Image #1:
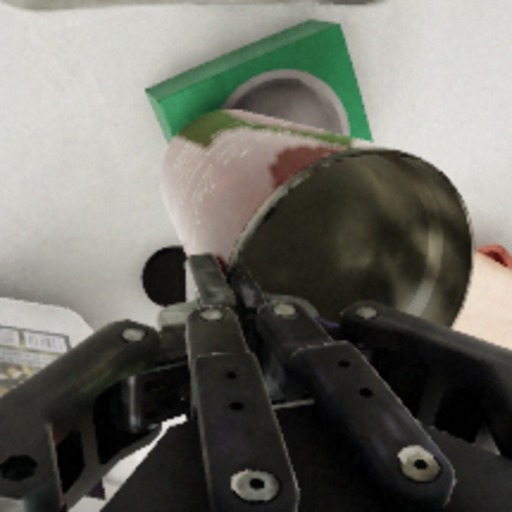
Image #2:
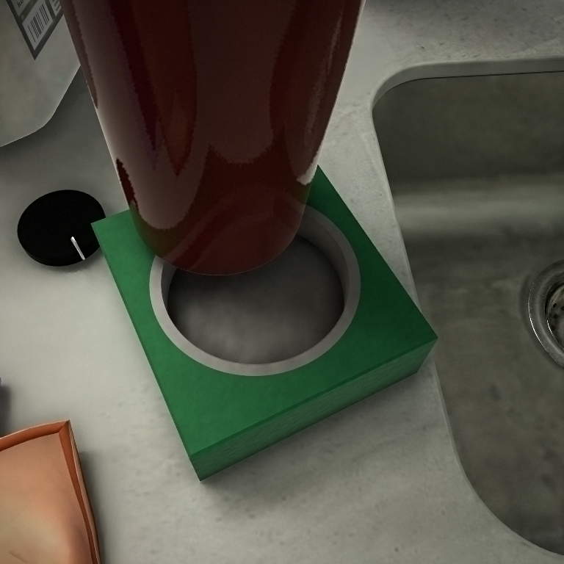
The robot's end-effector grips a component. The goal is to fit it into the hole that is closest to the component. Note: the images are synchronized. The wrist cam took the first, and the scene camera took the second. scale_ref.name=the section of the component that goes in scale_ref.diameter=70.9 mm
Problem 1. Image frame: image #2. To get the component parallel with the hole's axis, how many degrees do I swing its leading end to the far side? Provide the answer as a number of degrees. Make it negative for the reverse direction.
1
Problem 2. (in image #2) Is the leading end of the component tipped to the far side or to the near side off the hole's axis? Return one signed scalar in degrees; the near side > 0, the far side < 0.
1
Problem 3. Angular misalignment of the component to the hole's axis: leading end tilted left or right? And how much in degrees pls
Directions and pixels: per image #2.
left, 3°
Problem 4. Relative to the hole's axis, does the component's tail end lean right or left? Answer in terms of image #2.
right
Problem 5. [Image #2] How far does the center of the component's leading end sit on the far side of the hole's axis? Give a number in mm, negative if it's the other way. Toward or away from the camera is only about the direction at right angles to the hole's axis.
33
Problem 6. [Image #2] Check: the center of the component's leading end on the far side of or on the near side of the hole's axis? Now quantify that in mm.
far side, 33 mm
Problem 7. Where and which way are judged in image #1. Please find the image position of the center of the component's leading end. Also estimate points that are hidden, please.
(225, 175)
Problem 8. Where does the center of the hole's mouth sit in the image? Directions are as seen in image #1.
(283, 146)
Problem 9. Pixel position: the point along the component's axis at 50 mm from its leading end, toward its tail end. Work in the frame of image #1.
(258, 203)
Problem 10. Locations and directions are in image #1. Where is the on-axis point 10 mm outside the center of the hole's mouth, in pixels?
(290, 151)
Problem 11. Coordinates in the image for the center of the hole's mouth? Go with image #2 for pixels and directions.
(255, 276)
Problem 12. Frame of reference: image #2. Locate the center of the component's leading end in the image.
(217, 205)
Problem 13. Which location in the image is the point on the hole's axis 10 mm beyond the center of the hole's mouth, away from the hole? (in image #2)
(255, 262)
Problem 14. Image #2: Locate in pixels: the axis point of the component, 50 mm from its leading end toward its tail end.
(216, 112)
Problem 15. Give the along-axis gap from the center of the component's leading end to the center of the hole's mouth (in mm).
3 mm
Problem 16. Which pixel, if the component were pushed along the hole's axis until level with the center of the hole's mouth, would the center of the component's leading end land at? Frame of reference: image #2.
(218, 210)
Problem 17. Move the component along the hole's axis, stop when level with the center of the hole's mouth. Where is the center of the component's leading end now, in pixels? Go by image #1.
(223, 173)
